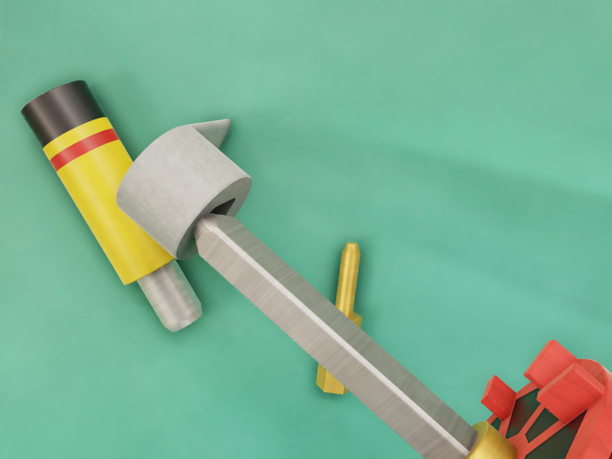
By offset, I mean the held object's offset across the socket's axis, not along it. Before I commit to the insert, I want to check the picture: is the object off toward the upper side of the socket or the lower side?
It's off toward the lower side in the picture.
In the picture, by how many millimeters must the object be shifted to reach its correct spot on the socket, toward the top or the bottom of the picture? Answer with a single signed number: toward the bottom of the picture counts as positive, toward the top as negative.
-3 mm
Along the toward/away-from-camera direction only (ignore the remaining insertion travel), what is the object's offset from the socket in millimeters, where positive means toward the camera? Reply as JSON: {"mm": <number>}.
{"mm": 8}
